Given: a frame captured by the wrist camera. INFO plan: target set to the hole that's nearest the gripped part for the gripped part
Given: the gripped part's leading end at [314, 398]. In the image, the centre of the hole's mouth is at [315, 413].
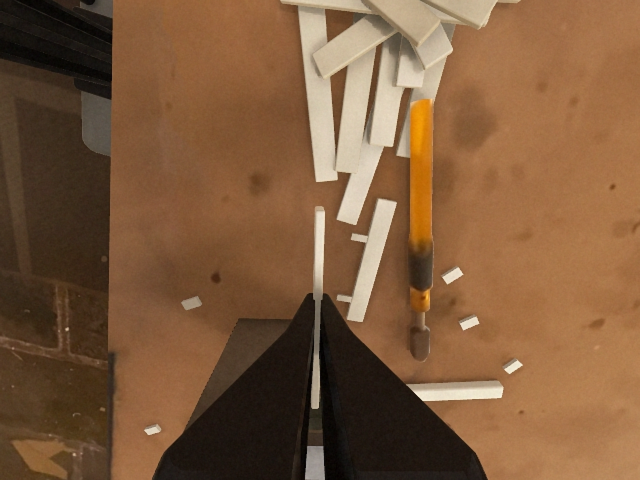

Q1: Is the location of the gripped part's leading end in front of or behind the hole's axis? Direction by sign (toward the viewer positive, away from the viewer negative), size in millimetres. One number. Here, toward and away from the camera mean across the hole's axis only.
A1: 0
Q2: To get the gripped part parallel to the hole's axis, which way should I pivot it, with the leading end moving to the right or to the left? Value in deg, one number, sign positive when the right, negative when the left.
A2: 1
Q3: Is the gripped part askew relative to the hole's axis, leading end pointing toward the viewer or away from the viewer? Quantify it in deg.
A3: Toward, 5°
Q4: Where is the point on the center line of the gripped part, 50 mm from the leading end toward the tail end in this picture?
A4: [317, 297]
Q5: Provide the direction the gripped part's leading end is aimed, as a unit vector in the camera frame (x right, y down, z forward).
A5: [-0.03, 0.96, 0.26]
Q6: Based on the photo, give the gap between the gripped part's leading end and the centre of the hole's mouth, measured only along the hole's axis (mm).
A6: 10 mm
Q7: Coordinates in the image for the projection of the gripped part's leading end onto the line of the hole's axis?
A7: [315, 397]
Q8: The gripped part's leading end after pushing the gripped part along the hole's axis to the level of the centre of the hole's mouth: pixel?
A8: [314, 413]
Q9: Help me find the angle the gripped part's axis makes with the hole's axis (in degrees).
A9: 5°
